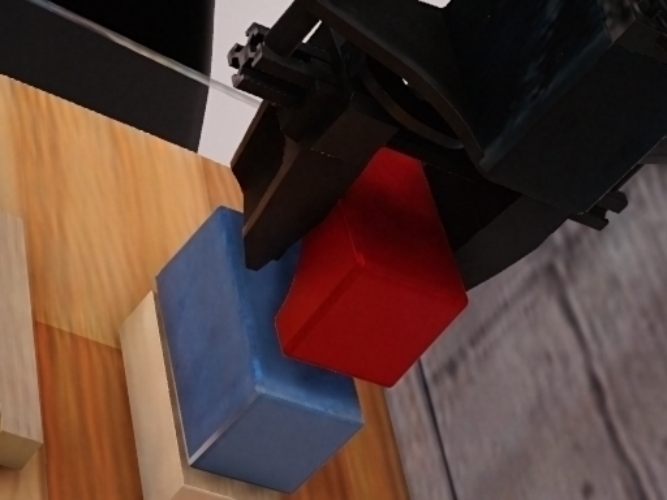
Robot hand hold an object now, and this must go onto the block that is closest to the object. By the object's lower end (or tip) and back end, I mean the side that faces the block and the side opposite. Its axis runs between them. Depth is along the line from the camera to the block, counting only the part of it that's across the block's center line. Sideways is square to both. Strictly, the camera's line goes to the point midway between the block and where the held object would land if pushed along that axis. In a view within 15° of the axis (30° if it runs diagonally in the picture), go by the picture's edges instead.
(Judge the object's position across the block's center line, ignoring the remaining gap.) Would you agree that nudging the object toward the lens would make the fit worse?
No
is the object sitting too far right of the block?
no
